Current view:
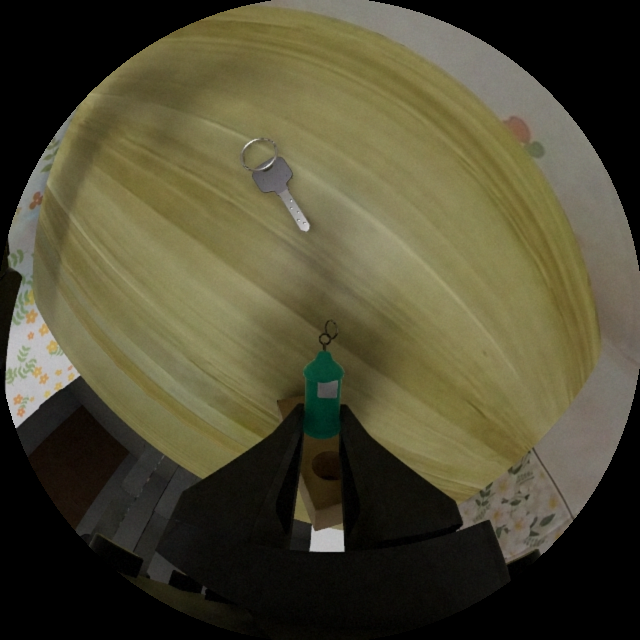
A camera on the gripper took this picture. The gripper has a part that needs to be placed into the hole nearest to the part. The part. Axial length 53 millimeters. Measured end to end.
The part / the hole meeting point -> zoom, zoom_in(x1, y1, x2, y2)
zoom_in(240, 280, 510, 550)
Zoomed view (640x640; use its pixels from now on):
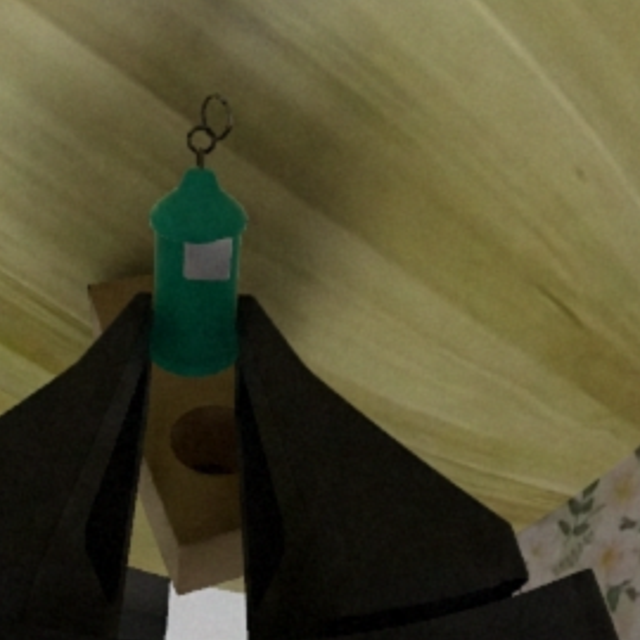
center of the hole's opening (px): (216, 439)
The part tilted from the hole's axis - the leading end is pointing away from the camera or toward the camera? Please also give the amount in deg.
toward, 8 degrees
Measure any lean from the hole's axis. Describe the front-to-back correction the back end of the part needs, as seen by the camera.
Leaning toward the camera
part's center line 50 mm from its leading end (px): (201, 112)
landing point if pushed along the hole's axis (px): (189, 440)
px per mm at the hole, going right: 4.0
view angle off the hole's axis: 34 degrees
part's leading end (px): (193, 349)
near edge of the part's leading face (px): (189, 378)
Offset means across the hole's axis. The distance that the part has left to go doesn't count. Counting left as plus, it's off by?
6.6 mm
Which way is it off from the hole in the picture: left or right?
Left
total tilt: 8 degrees
